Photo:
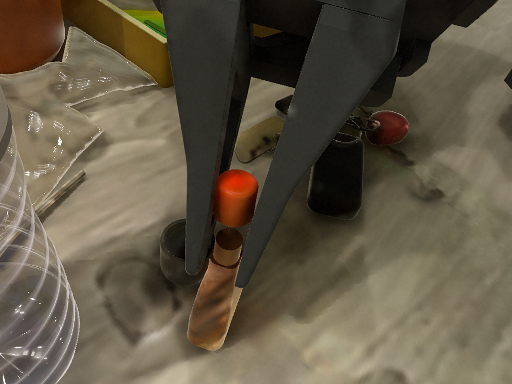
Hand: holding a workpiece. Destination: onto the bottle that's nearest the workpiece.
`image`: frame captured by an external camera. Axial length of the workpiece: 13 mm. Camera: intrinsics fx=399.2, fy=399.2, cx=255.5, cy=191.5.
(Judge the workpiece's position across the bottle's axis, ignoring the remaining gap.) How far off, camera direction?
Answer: 2.4 mm too close to the camera.

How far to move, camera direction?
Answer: 2.4 mm away from the camera.

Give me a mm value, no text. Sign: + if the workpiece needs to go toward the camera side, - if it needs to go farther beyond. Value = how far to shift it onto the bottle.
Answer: -2.4

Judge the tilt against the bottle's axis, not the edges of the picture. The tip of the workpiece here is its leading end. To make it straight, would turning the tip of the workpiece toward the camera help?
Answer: No

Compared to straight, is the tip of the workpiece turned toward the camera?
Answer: Yes
